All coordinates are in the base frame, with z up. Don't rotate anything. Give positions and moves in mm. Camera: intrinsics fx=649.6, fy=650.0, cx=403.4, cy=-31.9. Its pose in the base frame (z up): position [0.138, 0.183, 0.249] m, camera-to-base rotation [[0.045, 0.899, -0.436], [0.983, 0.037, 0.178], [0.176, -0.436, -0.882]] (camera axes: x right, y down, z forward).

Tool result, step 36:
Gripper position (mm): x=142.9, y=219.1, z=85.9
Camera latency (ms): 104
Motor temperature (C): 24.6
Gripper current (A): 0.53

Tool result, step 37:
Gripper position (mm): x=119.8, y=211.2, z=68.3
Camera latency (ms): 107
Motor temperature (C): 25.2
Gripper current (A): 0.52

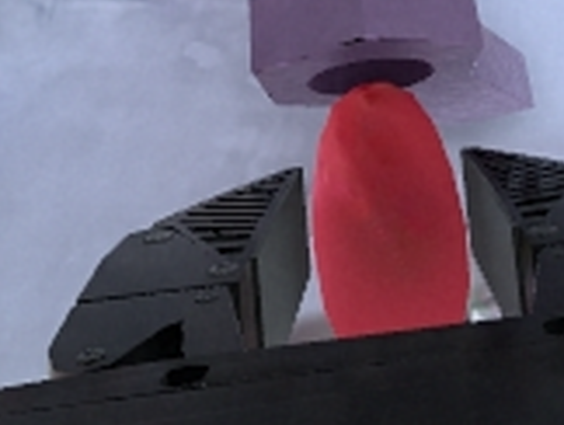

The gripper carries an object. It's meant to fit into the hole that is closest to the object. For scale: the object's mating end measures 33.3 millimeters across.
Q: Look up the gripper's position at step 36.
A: x=142.9, y=219.1, z=85.9
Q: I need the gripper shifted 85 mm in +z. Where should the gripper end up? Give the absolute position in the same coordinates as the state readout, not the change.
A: x=119.8, y=211.2, z=153.3
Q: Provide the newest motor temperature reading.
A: 25.2 C
